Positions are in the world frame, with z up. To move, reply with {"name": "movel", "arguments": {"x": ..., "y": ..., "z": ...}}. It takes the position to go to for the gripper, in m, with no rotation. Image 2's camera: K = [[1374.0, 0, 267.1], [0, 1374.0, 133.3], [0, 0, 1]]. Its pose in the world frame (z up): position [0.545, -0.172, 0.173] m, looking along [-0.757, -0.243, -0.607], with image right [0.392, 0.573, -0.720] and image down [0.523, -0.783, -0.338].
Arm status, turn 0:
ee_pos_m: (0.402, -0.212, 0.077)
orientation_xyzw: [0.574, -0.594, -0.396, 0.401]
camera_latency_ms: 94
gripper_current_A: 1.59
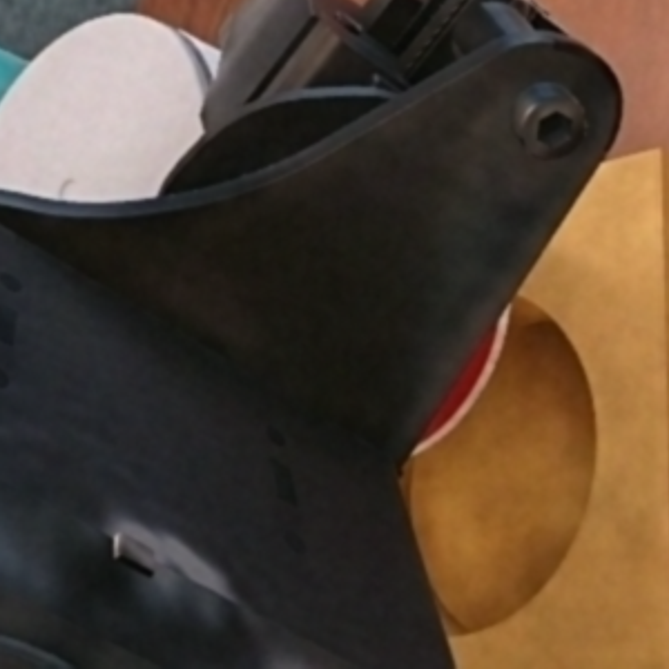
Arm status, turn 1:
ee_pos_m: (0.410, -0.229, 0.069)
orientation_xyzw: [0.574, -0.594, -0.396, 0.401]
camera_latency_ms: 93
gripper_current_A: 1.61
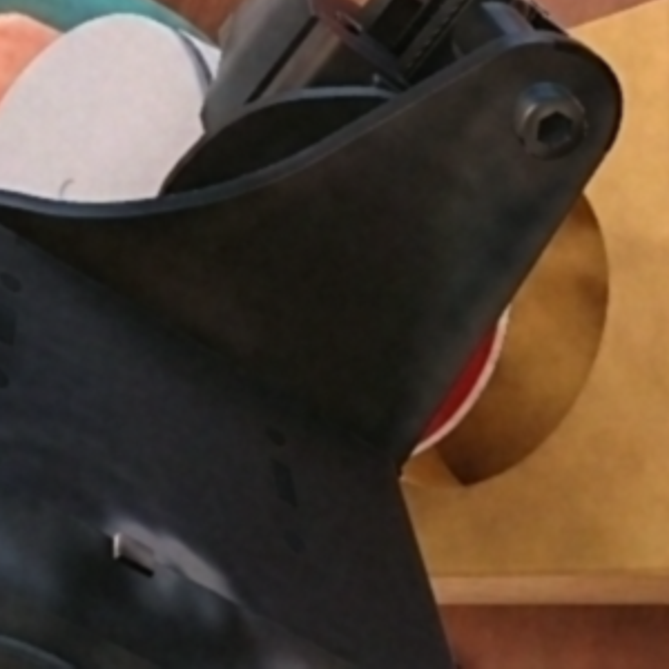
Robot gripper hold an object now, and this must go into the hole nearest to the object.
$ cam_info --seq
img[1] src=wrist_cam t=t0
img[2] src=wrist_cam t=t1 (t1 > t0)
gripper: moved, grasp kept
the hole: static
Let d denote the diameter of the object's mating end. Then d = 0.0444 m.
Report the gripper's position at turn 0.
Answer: (0.402, -0.212, 0.077)
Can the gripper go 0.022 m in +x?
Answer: {"name": "movel", "arguments": {"x": 0.432, "y": -0.229, "z": 0.069}}
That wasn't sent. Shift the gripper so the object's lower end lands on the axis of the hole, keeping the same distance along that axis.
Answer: {"name": "movel", "arguments": {"x": 0.417, "y": -0.222, "z": 0.069}}
